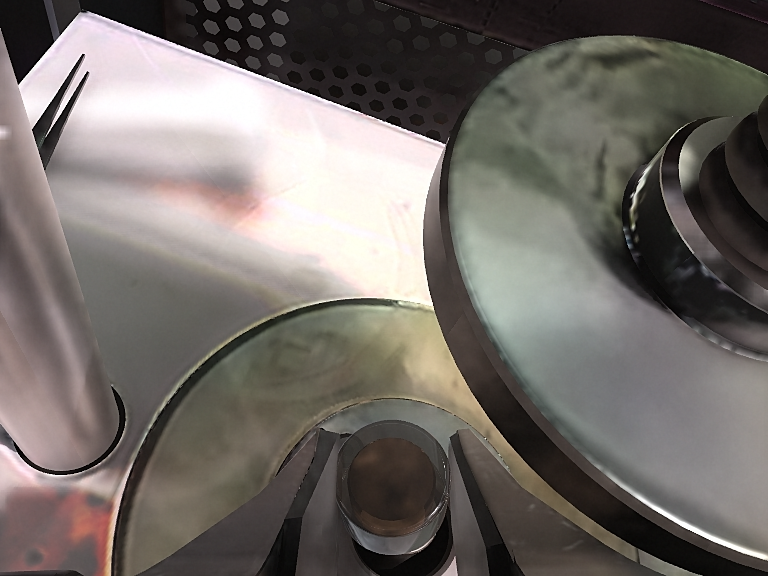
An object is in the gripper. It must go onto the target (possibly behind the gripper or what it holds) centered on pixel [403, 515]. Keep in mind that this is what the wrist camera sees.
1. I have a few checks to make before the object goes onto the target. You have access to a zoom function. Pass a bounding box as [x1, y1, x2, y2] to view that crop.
[260, 346, 490, 576]
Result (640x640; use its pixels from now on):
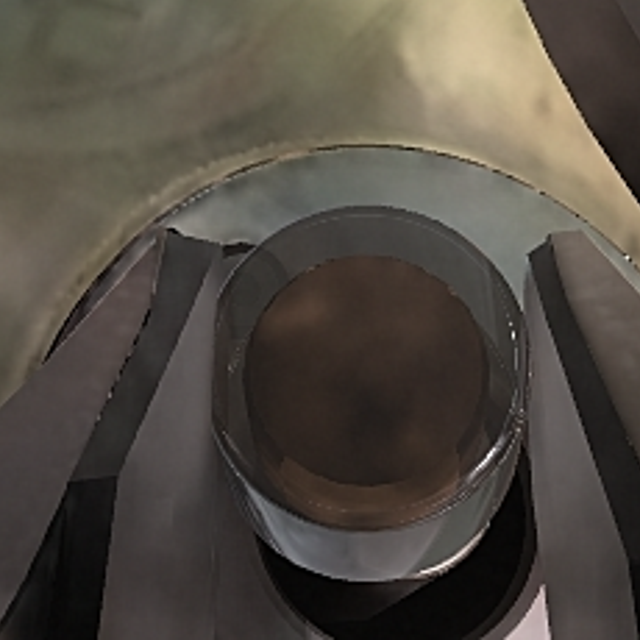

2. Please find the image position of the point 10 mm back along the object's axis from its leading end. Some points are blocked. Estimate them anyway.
(366, 385)

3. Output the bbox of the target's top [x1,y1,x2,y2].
[297, 365, 500, 579]

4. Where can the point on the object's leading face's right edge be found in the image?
(520, 420)

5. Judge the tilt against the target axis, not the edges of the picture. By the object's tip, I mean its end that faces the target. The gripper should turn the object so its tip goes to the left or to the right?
So the tip goes to the left.

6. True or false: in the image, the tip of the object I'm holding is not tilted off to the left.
True

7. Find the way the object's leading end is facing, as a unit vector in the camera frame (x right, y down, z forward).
[0.02, 0.55, 0.84]

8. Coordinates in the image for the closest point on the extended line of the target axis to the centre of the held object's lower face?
(450, 428)

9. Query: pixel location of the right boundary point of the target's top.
(501, 475)

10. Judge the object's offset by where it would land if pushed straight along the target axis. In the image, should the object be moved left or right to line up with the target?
Right

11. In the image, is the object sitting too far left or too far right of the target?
Left

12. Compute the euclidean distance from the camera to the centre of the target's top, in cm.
17.7 cm

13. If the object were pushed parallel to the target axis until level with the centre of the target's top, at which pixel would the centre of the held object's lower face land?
(324, 465)

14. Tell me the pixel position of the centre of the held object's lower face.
(367, 423)

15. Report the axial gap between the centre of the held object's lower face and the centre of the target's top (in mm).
17

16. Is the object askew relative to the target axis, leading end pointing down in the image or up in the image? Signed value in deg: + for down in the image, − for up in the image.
3

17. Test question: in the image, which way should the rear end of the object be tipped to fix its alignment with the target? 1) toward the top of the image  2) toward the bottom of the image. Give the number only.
2

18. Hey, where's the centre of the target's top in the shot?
(400, 470)
